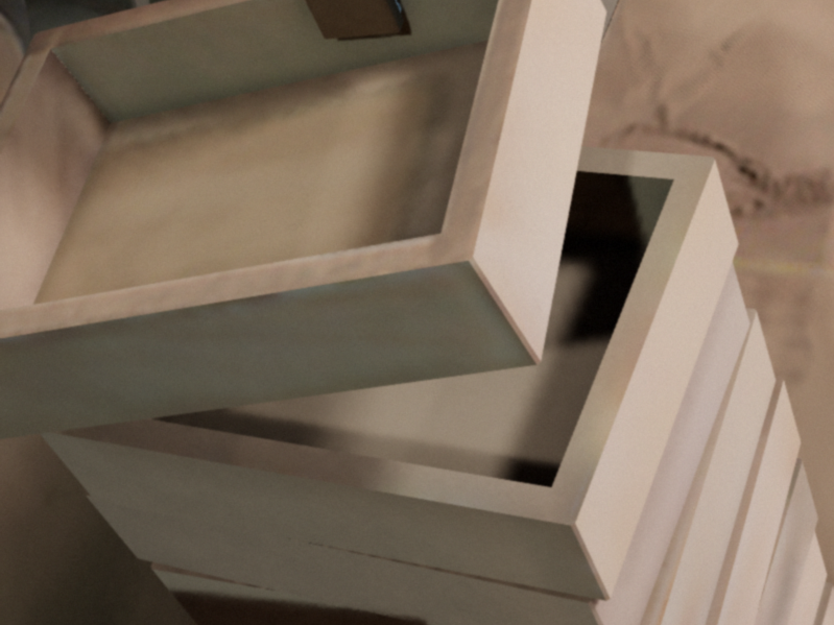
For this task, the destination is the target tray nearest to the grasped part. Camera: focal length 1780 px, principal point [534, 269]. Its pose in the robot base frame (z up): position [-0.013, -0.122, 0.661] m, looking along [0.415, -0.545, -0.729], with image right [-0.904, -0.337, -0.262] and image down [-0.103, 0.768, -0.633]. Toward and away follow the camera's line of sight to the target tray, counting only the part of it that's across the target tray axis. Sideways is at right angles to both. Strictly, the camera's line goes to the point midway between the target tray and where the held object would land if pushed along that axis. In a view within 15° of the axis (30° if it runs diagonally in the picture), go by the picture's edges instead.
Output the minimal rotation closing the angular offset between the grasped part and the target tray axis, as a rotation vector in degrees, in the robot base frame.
[1, -8, 0]
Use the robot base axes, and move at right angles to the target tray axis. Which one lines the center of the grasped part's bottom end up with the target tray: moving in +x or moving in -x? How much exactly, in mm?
-x, 9.7 mm
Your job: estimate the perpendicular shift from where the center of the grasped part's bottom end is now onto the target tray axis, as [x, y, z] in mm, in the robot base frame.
[-9.7, -6.9, 0.0]
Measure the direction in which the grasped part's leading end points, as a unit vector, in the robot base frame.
[-0.14, -0.01, -0.99]
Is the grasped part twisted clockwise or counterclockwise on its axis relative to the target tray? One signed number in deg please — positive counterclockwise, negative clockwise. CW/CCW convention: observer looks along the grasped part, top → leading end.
12
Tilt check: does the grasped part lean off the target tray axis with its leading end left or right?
Right
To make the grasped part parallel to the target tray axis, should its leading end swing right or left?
Left
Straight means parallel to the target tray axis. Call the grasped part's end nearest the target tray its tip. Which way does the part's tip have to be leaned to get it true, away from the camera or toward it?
Away
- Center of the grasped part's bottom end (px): [291, 225]
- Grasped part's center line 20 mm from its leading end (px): [256, 178]
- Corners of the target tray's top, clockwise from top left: [221, 116], [717, 156], [574, 527], [32, 430]
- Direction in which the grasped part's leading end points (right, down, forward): [0.39, 0.63, 0.67]
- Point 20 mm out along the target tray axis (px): [351, 250]
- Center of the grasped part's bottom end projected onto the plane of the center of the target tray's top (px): [337, 308]
